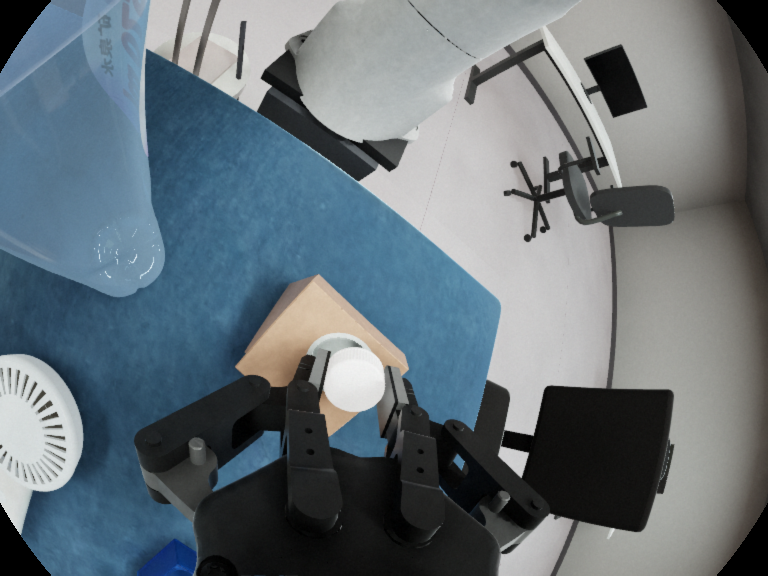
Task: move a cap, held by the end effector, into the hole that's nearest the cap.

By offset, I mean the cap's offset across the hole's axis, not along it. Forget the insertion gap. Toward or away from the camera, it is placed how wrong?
Too much toward the camera
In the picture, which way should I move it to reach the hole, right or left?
left
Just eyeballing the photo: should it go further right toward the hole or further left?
It should go further left.
